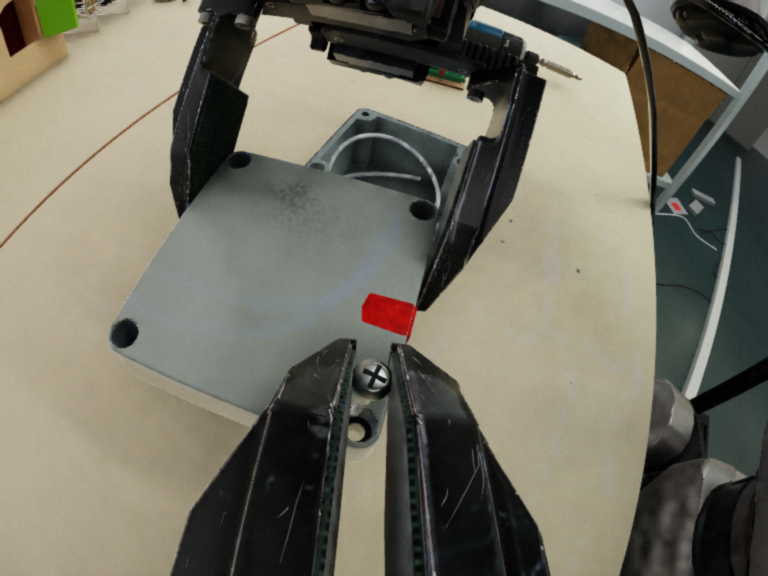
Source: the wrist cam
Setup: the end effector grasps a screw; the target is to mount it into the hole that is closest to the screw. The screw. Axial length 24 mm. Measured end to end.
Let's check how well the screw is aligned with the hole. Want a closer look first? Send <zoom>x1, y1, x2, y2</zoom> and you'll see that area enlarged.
<zoom>290, 350, 400, 460</zoom>
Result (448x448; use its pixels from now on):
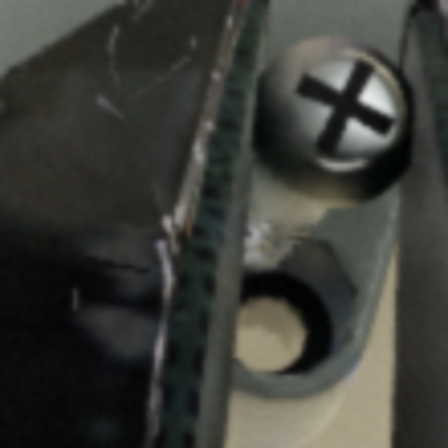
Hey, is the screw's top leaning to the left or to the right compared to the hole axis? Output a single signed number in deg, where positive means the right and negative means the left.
4
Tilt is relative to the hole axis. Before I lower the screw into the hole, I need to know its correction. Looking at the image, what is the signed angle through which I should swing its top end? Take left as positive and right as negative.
4°
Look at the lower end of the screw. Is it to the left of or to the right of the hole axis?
left
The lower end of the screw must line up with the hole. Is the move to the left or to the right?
right
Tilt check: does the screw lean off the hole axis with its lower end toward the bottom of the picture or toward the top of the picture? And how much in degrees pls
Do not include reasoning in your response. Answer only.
1 degree up
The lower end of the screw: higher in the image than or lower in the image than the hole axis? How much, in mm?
3.0 mm higher
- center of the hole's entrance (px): [278, 302]
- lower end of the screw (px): [250, 240]
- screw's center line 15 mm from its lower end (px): [303, 165]
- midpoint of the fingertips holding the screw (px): [337, 2]
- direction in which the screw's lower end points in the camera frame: [-0.23, 0.50, 0.83]
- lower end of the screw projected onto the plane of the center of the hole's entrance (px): [248, 247]
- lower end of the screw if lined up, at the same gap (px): [281, 296]
